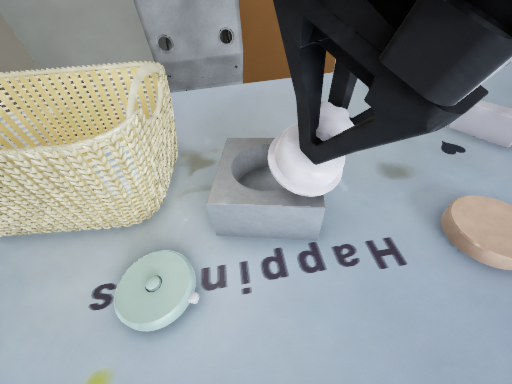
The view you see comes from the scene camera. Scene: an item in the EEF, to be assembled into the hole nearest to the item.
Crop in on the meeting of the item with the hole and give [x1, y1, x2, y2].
[180, 80, 440, 340]
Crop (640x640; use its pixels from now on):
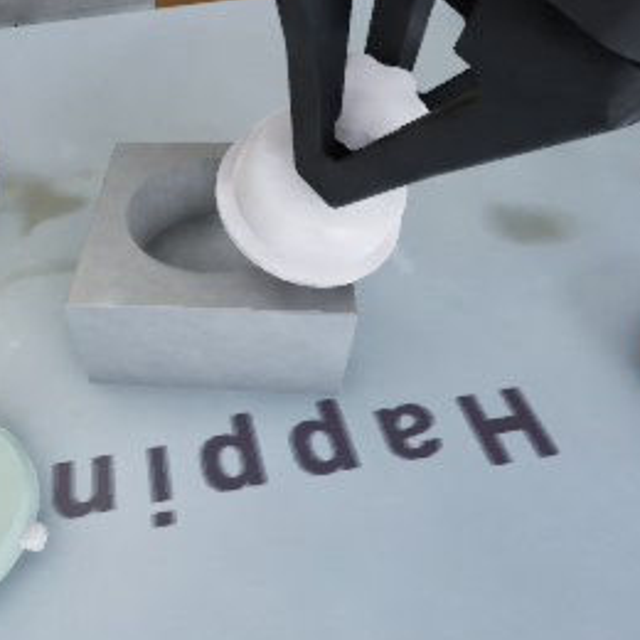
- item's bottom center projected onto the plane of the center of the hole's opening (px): (301, 242)
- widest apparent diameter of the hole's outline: 178 px
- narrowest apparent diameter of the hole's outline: 115 px
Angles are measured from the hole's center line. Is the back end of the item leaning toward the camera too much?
Yes
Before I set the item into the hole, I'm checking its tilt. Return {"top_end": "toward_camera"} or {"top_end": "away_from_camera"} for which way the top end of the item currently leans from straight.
{"top_end": "toward_camera"}
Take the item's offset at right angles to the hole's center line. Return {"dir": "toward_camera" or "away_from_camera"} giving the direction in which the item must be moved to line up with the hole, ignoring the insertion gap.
{"dir": "away_from_camera"}
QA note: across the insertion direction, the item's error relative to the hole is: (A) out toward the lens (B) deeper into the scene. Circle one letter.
A
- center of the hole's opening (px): (214, 209)
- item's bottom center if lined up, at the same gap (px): (212, 171)
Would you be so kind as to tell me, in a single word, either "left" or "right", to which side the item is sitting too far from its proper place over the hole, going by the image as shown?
right
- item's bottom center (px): (306, 203)
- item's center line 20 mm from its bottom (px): (333, 159)
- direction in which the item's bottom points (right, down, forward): [-0.16, 0.44, 0.89]
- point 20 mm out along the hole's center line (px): (212, 157)
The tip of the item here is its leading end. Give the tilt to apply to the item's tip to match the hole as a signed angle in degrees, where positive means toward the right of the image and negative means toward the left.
+14°
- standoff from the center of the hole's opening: 15.0 mm
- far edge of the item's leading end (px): (311, 132)
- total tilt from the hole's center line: 21°
